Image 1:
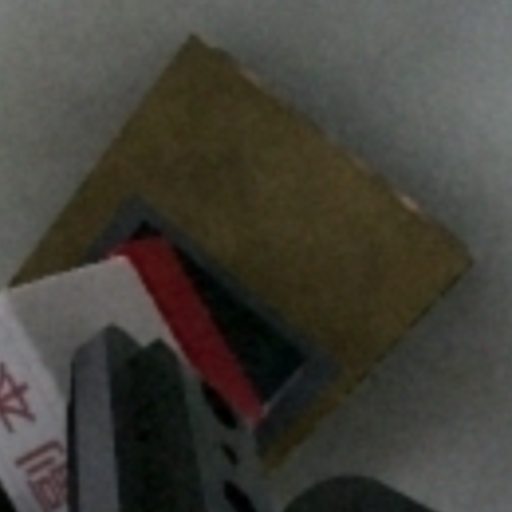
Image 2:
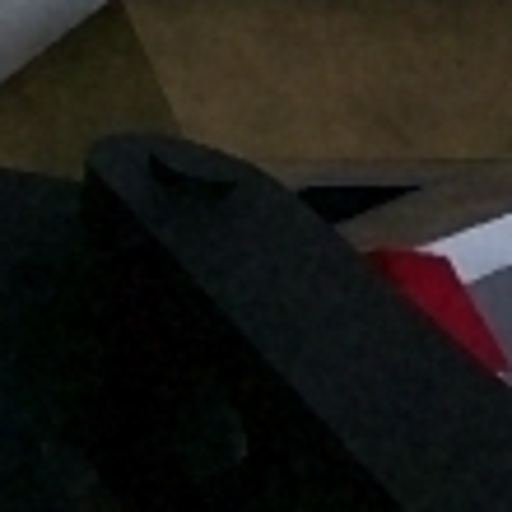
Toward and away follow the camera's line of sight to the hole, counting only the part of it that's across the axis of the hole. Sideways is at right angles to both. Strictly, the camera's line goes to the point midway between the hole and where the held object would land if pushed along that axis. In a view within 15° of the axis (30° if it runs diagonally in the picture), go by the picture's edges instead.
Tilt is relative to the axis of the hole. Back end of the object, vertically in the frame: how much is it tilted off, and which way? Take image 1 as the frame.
1.9°, up
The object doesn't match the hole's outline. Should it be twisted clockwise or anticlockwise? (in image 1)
anticlockwise
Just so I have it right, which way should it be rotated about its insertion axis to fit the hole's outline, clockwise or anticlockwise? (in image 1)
Anticlockwise
